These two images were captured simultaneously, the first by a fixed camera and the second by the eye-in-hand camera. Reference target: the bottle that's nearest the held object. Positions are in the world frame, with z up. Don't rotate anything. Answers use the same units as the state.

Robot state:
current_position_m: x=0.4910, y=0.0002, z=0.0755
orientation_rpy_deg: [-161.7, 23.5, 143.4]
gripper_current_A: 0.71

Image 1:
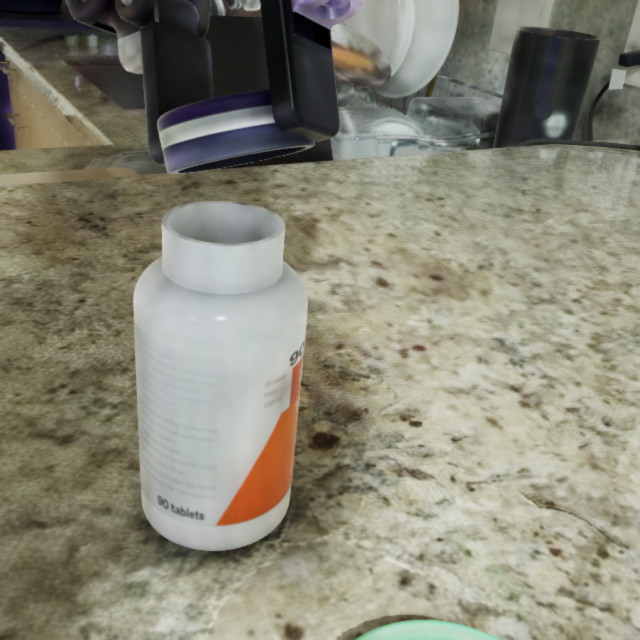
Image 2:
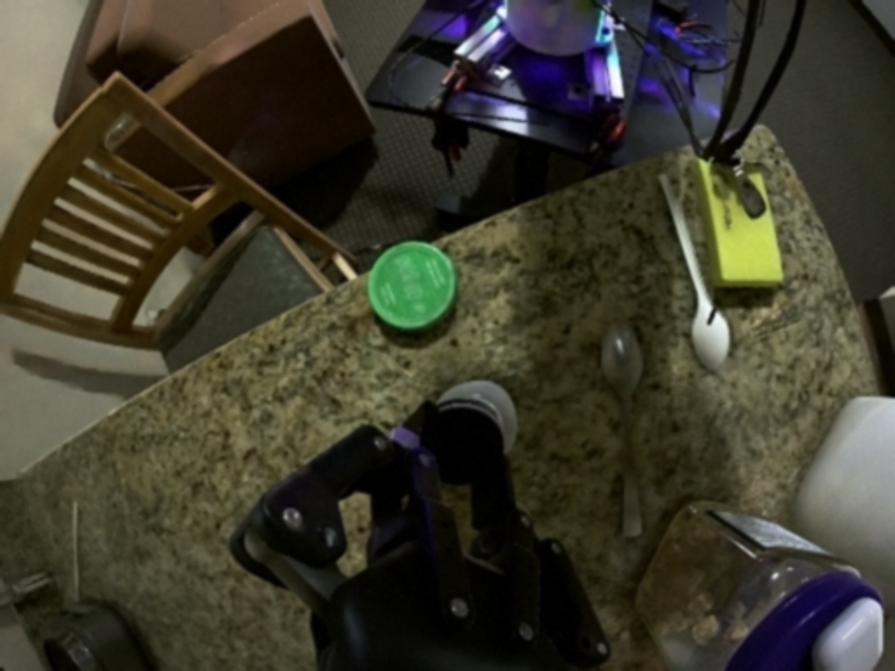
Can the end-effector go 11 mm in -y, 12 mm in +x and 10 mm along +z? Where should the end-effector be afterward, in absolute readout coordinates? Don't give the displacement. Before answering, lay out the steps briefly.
Now at x=0.4910, y=0.0002, z=0.0755
Move by x=0.0120, y=-0.0110, z=0.0100
x: 0.4910 + 0.0120 = 0.5030
y: 0.0002 - 0.0110 = -0.0108
z: 0.0755 + 0.0100 = 0.0855
Answer: x=0.5030, y=-0.0108, z=0.0855
